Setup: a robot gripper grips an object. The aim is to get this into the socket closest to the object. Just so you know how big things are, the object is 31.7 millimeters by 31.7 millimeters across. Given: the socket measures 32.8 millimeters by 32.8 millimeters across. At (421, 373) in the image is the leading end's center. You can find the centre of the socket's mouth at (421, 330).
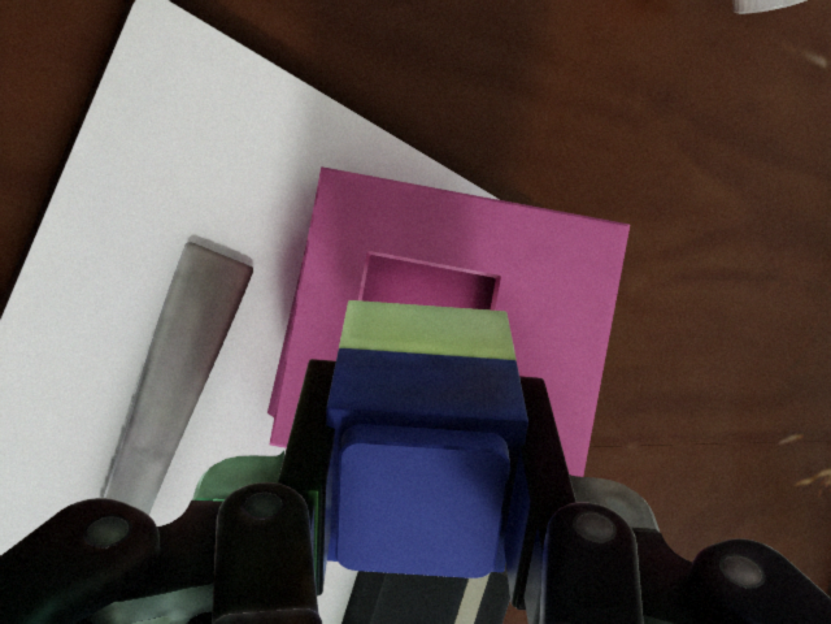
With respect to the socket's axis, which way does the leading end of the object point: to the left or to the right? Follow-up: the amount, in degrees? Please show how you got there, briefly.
Leading end at (421, 373)
30 mm back along its center line: (420, 461)
If it were straight, that would be at (423, 386)
The difference has a component of 2.4 px to the left
At about 5.79 px/mm, that's 2.4 / 5.79 = 0.4 mm
Its rear end leans asin(0.4 / 30) = 1° that way, so its leading end points to the right
Final answer: Right, 1 degree

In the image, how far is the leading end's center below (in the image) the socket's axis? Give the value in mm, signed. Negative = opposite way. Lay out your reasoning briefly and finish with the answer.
Leading end at (421, 373), socket at (421, 330)
Gap along the axis ≈ 26.3 mm
Pushed straight in, it lands at (421, 365)
Its miss has a component of 35.1 px toward the bottom of the picture
Scale that way ≈ 4.17 px/mm
Offset = 35.1 / 4.17 = 8.4 mm
Final answer: 8.4

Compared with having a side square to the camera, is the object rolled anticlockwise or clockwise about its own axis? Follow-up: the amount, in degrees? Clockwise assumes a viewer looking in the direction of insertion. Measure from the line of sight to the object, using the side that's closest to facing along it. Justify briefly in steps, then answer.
Across its leading end, its midline runs from (345, 368) to (497, 378)
Square to the camera, that would run from (345, 372) to (498, 374)
So it's rolled about 4° clockwise
Final answer: Clockwise, 4 degrees

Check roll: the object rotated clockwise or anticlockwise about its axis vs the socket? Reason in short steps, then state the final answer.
Across its leading end, its midline runs from (345, 368) to (497, 378)
Matched to the socket, that would run from (346, 360) to (496, 385)
So it's rolled about 6° anticlockwise
Final answer: Anticlockwise

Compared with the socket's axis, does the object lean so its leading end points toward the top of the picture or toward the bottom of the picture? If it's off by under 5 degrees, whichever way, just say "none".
Up

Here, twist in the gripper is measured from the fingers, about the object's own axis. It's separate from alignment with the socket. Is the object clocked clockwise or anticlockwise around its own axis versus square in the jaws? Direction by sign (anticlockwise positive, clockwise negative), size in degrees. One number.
1

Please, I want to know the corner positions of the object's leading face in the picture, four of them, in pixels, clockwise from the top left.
(348, 299), (507, 310), (489, 441), (343, 431)

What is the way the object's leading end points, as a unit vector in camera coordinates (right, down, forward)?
[0.01, -0.44, 0.90]

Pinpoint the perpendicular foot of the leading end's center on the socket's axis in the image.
(422, 332)
